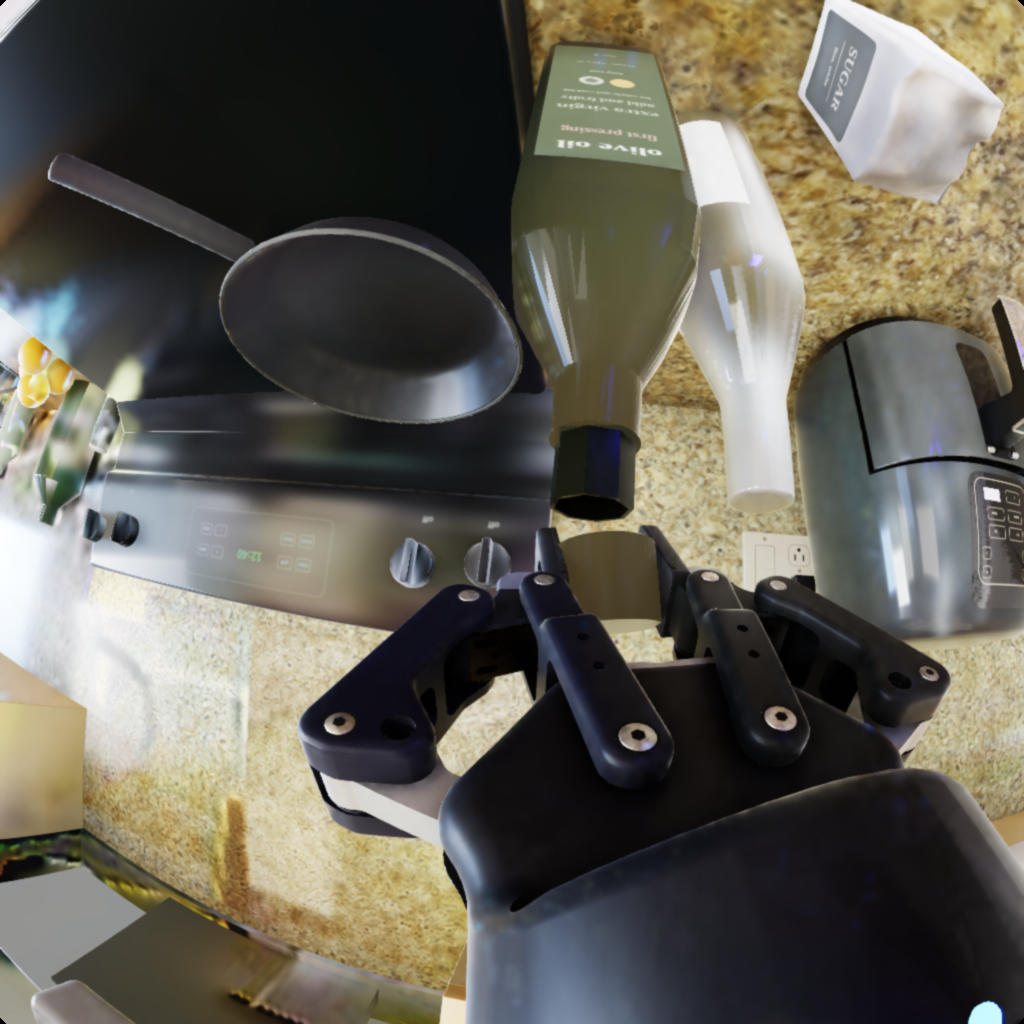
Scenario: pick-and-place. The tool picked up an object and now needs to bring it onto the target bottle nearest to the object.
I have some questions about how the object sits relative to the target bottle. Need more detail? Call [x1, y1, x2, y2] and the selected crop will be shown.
[500, 430, 730, 660]
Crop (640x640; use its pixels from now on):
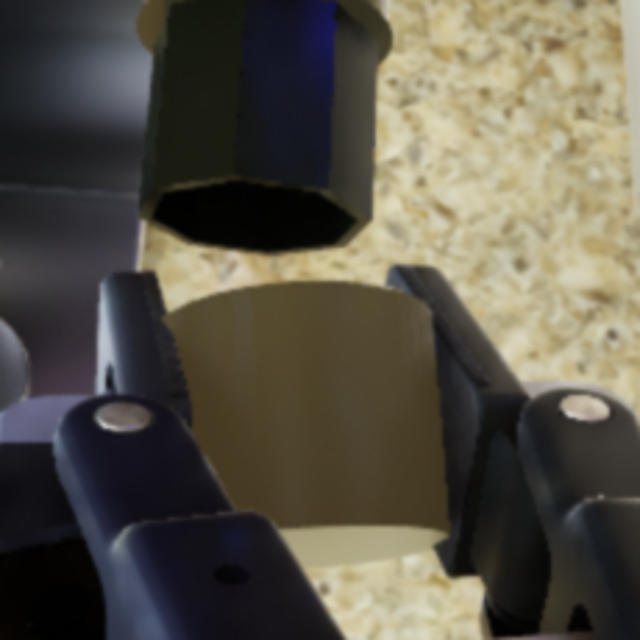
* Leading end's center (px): [290, 325]
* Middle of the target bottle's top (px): [253, 219]
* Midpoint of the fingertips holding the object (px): [266, 337]
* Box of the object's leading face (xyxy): [149, 277, 431, 365]
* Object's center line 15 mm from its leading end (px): [298, 456]
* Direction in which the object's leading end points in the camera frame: [-0.01, -0.93, 0.37]
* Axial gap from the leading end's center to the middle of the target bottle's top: 11 mm
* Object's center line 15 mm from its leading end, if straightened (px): [280, 457]
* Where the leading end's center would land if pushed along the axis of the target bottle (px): [296, 235]

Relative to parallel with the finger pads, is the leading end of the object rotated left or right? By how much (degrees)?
0.1° left

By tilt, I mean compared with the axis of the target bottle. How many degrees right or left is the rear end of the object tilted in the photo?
7.5° right.

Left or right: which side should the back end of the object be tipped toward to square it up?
Left

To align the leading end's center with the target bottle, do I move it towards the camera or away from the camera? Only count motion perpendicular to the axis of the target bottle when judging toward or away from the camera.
Towards

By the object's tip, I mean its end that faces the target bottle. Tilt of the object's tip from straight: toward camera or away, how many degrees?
Away, 2.5°

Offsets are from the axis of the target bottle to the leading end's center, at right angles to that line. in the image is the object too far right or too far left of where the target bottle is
too far right

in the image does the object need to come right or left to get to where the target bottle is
left
